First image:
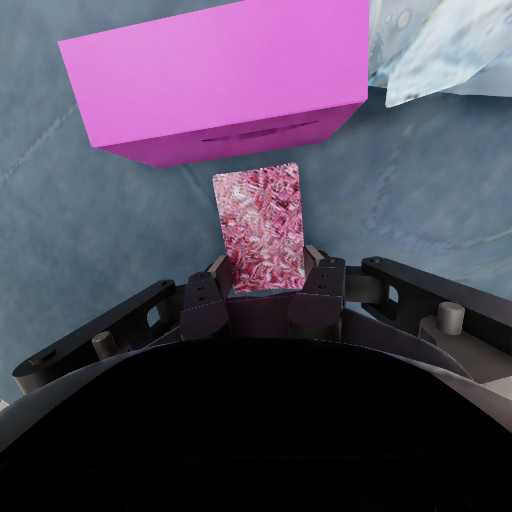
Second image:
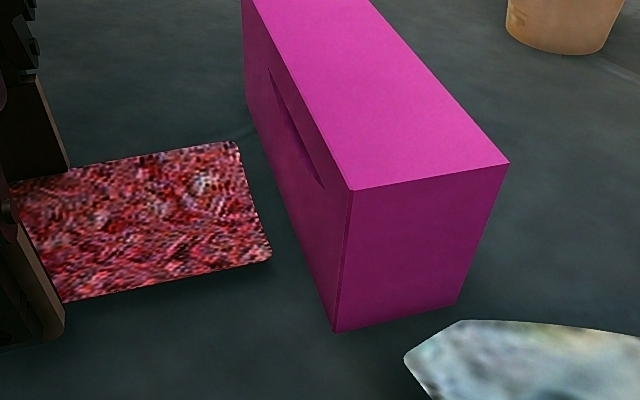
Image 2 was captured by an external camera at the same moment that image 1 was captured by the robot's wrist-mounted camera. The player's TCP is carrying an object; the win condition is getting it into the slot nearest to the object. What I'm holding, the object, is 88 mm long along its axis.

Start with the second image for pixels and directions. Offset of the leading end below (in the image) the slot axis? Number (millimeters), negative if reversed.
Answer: 17.8
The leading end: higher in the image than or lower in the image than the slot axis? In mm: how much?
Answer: Lower, 17.8 mm
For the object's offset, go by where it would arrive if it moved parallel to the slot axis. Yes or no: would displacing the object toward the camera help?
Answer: Yes
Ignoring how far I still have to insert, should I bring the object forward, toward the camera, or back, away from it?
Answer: I should bring it forward.
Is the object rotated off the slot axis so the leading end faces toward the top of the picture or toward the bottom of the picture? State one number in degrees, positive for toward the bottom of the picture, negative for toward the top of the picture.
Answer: -1.1
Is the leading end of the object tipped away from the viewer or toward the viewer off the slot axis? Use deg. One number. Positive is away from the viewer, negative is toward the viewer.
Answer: -0.2
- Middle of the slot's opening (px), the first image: (257, 134)
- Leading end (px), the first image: (253, 168)
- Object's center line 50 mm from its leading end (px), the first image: (263, 243)
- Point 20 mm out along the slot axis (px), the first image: (262, 177)
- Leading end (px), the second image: (253, 198)
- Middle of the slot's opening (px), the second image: (292, 131)
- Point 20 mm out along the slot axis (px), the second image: (220, 142)
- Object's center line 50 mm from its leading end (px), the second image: (86, 231)
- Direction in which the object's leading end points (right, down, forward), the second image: [0.95, -0.19, 0.25]
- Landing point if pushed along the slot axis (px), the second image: (287, 193)
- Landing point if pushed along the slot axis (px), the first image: (251, 150)
